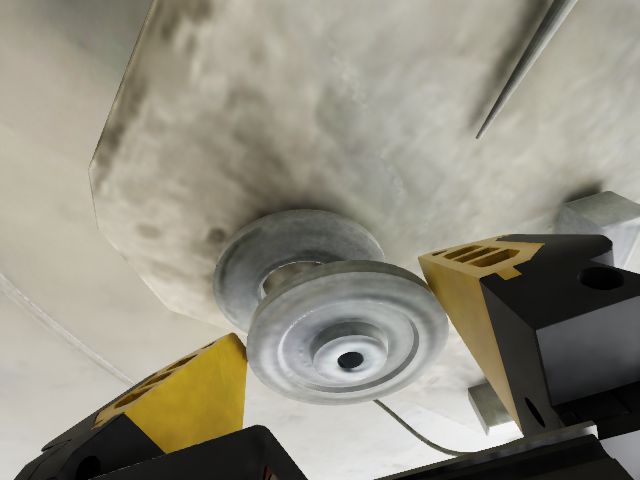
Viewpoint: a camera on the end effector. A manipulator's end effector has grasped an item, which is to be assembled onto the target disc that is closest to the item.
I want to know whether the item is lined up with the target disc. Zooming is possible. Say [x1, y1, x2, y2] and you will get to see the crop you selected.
[80, 80, 470, 470]
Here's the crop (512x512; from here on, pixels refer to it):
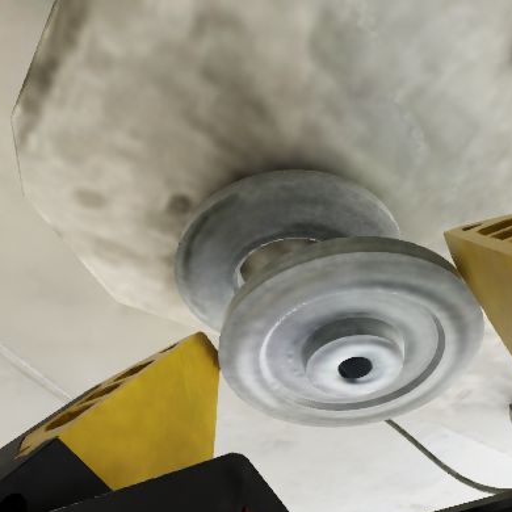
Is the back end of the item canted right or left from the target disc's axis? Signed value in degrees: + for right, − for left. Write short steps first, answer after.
Leading end at (349, 338)
10 mm back along its center line: (353, 360)
If it were straight, that would be at (354, 361)
The difference has a component of 0.4 px left
At about 2.74 px/mm, that's 0.4 / 2.74 = 0.1 mm
Its back end leans asin(0.1 / 10) = 1° that way, so its leading end points right
Answer: -1
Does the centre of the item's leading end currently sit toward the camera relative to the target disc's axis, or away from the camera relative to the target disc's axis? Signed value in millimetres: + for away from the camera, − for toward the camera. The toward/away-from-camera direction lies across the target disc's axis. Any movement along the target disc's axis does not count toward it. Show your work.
Leading end at (349, 338), target disc at (294, 284)
Gap along the axis ≈ 24.9 mm
Pushed straight on, it lands at (340, 289)
Its miss has a component of 11.5 px away from the camera
Scale that way ≈ 1.58 px/mm
Offset = 11.5 / 1.58 = 7.3 mm
Answer: 7.3
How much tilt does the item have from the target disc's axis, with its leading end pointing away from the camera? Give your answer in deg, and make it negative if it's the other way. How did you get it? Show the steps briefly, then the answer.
Leading end at (349, 338)
10 mm back along its center line: (353, 360)
If it were straight, that would be at (354, 361)
The difference has a component of 1.0 px toward the camera
At about 1.54 px/mm, that's 1.0 / 1.54 = 0.6 mm
Its back end leans asin(0.6 / 10) = 3° that way, so its leading end points away from the camera
Answer: 3
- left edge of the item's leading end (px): (224, 354)
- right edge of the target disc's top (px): (401, 269)
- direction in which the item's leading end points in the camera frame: [-0.07, -0.53, 0.85]
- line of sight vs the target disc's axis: 47°
